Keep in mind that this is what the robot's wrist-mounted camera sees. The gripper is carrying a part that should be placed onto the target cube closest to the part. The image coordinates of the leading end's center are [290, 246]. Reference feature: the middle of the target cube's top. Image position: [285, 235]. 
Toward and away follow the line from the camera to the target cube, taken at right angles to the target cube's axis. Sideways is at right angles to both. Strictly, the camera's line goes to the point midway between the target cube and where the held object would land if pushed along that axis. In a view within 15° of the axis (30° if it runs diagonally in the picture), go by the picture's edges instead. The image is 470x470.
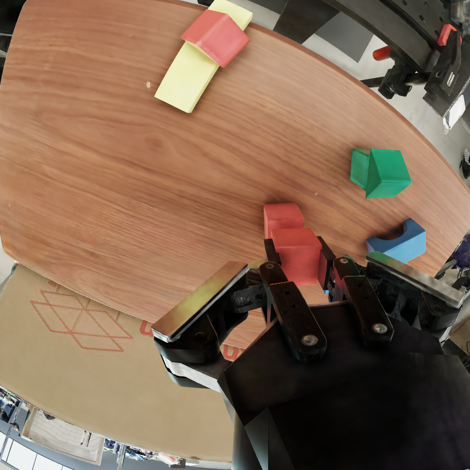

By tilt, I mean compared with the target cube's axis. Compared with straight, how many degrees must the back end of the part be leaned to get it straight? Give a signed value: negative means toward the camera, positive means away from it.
+8°

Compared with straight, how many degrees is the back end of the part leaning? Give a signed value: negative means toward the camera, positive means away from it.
-8°

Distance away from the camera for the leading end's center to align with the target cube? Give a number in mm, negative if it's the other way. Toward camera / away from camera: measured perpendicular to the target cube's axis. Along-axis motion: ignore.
-0.5

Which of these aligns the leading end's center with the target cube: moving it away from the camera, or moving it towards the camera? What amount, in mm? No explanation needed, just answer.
0.5 mm towards

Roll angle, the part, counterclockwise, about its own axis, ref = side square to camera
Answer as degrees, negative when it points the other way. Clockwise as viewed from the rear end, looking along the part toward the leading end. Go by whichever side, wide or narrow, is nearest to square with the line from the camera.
-23

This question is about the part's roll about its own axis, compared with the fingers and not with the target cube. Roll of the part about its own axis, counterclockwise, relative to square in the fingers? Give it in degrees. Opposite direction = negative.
0

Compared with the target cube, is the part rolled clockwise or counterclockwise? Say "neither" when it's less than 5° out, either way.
neither

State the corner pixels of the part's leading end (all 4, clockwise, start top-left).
[270, 228], [310, 227], [307, 262], [270, 264]

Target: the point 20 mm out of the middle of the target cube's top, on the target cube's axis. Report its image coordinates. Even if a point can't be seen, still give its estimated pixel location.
[290, 249]

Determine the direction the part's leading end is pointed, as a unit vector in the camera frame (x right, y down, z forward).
[0.03, -0.38, 0.93]

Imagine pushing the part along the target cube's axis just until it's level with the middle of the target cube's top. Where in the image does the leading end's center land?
[286, 235]
